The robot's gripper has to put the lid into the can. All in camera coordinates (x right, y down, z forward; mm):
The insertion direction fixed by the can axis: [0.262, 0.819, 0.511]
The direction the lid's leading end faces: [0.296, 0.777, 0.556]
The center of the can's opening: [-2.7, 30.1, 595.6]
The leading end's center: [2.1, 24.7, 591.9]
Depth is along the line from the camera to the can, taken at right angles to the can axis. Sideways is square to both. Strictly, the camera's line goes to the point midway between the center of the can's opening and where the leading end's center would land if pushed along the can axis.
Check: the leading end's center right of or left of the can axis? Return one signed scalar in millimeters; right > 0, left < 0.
6.2
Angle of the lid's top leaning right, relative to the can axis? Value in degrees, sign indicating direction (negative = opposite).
-3
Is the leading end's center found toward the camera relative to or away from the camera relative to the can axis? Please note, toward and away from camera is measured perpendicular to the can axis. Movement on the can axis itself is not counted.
toward
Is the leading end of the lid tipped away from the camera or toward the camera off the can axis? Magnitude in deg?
away, 3°
